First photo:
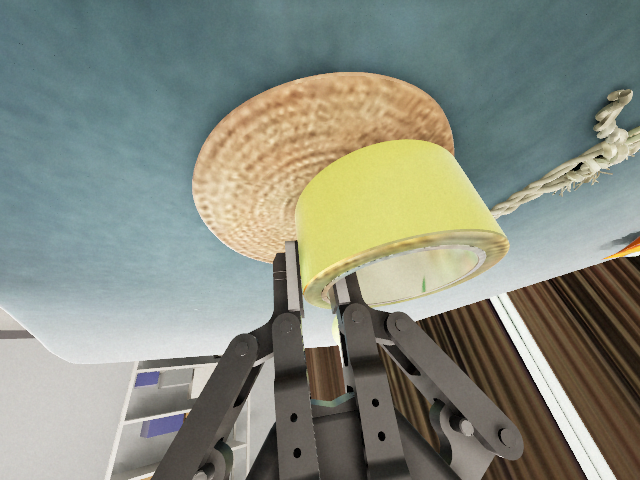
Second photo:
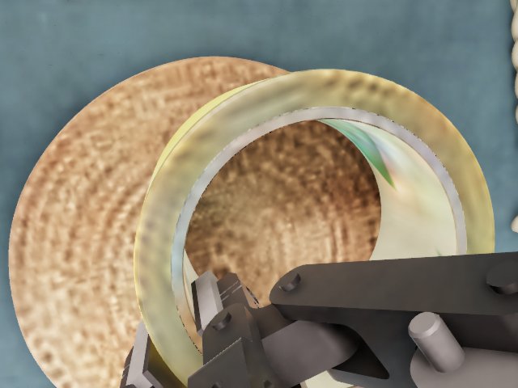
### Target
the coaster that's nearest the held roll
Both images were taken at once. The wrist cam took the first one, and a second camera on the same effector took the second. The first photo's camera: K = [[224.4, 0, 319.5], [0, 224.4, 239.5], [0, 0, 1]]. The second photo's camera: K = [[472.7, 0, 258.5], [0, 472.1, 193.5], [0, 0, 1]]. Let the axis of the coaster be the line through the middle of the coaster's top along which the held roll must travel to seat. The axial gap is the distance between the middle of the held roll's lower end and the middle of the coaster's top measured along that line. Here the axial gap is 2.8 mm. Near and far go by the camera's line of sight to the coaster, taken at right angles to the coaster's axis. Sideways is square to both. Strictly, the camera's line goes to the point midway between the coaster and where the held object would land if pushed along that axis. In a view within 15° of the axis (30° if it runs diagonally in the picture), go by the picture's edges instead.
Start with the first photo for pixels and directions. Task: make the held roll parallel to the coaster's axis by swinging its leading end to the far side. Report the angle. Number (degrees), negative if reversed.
1
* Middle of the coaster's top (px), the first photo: (329, 213)
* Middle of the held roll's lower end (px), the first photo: (373, 209)
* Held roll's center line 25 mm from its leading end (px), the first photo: (384, 243)
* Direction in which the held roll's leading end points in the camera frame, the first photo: [-0.14, -0.86, 0.50]
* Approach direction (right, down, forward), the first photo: [-0.14, -0.84, 0.52]
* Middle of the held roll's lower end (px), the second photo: (284, 219)
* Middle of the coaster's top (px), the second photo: (231, 270)
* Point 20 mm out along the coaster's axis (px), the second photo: (237, 289)
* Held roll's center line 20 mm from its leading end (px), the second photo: (298, 233)
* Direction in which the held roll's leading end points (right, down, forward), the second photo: [-0.17, -0.18, 0.97]
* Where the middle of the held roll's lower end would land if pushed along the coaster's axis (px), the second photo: (282, 218)
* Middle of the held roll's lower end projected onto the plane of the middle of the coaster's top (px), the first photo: (372, 206)
